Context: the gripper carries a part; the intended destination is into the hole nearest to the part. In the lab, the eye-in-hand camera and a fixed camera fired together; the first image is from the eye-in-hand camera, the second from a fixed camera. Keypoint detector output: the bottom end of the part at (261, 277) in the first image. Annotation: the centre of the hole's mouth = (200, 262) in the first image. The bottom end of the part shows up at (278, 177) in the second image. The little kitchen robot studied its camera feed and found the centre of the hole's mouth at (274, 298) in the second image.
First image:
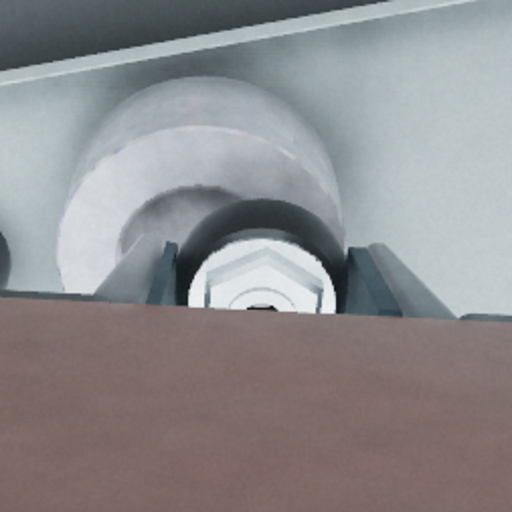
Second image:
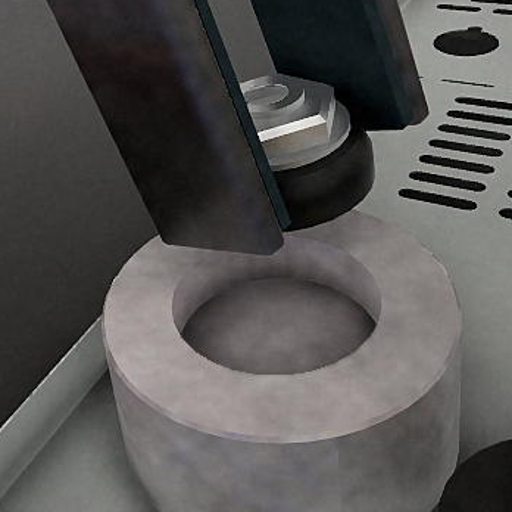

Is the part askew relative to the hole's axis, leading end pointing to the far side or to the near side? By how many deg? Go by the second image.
1° to the near side

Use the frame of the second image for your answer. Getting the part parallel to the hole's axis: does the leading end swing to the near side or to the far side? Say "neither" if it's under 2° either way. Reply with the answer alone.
neither

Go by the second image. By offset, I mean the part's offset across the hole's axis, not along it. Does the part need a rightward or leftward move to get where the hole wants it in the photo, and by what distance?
Leftward, 2.4 mm

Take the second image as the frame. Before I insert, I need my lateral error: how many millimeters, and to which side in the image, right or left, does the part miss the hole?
2.4 mm, right

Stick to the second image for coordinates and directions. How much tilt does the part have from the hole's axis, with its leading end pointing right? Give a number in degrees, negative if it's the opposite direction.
3

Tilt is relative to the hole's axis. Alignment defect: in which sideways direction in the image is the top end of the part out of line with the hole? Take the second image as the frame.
Left

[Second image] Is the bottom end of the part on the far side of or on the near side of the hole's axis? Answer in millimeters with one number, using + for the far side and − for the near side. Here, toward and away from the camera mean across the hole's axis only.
11.9

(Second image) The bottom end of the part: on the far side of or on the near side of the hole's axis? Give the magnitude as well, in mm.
11.9 mm to the far side
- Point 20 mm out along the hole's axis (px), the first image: (196, 321)
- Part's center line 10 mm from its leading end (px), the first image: (261, 306)
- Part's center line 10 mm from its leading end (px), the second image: (270, 122)
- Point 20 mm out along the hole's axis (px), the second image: (263, 191)
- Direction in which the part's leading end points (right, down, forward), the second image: [0.21, 0.89, 0.41]
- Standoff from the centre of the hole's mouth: 14.3 mm
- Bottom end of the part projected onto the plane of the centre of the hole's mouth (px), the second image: (285, 250)
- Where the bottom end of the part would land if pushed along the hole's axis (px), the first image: (259, 237)

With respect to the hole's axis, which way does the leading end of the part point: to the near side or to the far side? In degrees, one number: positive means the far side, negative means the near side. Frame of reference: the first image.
3

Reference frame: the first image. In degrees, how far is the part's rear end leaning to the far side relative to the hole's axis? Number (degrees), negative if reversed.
-3

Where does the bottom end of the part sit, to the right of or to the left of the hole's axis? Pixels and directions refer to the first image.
Right

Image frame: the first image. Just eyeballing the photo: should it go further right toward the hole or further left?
It should go further left.
